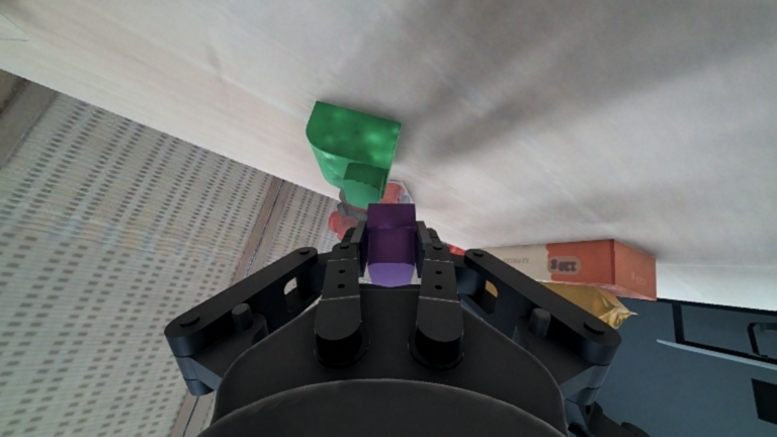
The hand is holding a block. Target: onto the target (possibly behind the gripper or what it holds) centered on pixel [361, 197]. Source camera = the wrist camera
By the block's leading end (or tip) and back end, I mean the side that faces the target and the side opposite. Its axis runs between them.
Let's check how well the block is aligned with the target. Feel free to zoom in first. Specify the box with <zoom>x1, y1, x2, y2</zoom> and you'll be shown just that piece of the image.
<zoom>320, 90, 550, 320</zoom>
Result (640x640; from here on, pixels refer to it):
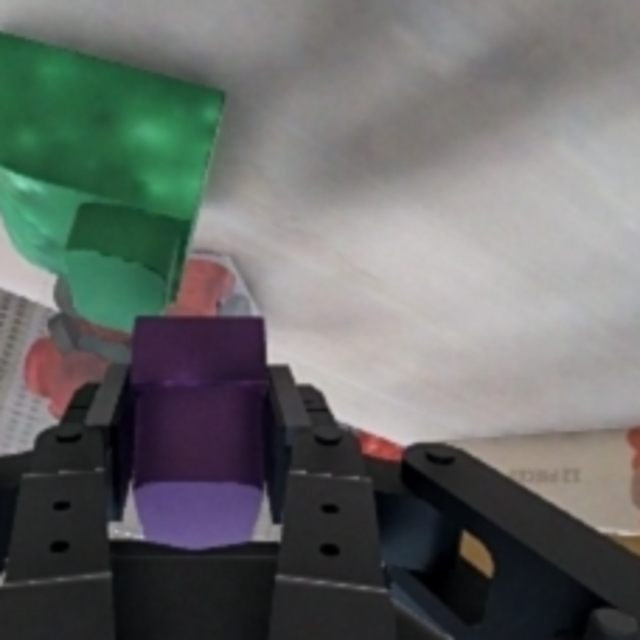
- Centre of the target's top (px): (116, 299)
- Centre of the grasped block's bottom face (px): (198, 381)
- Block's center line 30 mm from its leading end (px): (198, 487)
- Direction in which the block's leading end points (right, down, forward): [0.01, -0.86, 0.51]
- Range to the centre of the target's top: 18.3 cm
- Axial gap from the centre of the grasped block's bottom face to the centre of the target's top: 17.6 mm
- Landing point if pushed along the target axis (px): (212, 322)
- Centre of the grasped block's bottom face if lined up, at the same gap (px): (99, 358)
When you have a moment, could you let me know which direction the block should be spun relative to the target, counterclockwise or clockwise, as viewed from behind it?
Clockwise
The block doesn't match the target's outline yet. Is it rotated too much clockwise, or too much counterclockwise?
It's rotated too much counterclockwise.
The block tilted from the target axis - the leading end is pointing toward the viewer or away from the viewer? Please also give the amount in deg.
Away, 16 degrees
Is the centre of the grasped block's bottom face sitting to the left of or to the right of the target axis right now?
Right
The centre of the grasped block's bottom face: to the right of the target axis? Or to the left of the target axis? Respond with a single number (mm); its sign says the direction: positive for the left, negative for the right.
-27.8
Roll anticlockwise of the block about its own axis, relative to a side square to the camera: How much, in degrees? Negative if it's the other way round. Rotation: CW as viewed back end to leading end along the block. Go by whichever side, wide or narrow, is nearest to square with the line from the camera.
0
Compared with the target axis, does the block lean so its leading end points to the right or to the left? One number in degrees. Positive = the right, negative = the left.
-10
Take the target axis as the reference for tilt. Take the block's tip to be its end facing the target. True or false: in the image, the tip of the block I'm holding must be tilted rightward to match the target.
True
